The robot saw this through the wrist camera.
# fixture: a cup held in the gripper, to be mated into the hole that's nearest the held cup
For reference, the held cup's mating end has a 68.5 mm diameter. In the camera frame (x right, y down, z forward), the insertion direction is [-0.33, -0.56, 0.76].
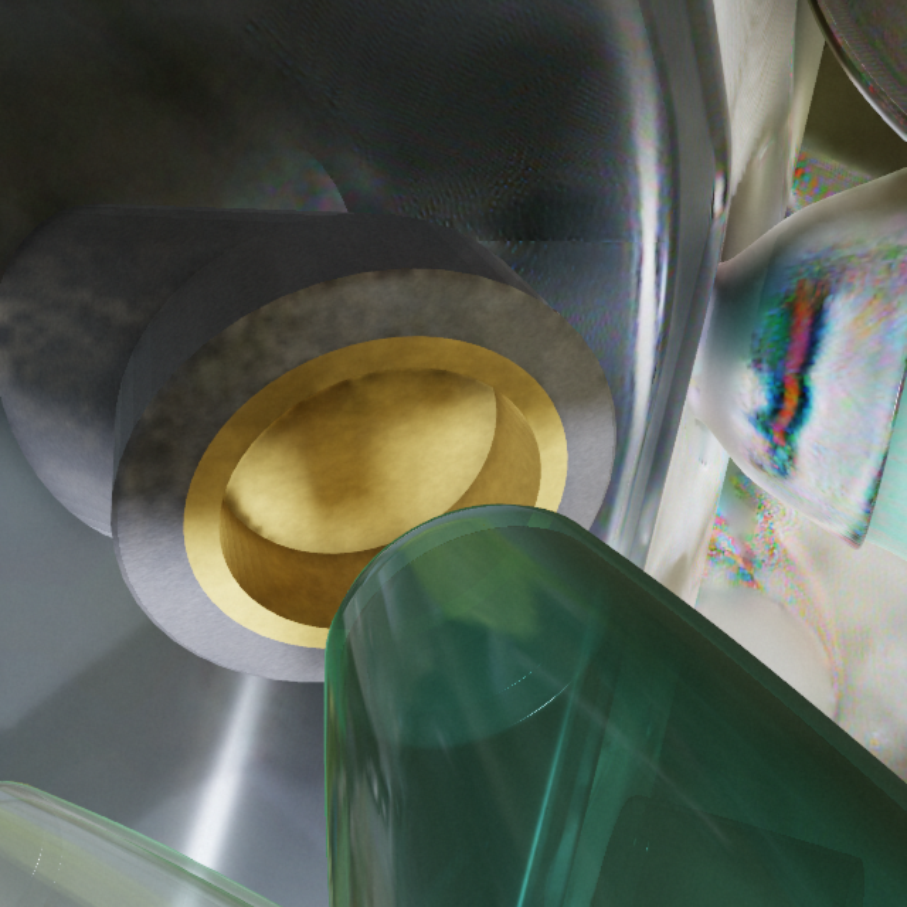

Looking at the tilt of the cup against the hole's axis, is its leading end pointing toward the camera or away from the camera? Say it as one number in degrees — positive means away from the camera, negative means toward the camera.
+5.2

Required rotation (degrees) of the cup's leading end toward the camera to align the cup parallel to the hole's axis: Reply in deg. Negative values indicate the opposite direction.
+5.2

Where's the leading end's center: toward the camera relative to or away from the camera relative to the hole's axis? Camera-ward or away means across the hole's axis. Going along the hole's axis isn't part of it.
away

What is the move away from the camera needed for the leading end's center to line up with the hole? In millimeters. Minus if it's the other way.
-16

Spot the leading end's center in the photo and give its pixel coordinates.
(466, 616)

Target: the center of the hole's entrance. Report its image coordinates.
(390, 513)

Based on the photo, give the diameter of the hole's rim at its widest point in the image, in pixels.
334 px

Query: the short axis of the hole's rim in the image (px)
245 px

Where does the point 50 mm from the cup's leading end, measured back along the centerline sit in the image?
(582, 839)

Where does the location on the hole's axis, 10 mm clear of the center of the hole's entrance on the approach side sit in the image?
(404, 544)

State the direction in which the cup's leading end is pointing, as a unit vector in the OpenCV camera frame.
[-0.33, -0.49, 0.81]

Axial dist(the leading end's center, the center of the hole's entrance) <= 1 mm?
no

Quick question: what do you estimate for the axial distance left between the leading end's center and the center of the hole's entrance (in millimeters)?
20 mm

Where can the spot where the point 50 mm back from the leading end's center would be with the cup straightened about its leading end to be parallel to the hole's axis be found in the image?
(578, 856)

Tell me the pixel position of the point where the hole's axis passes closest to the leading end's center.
(418, 579)

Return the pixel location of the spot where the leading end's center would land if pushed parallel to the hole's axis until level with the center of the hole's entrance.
(436, 551)
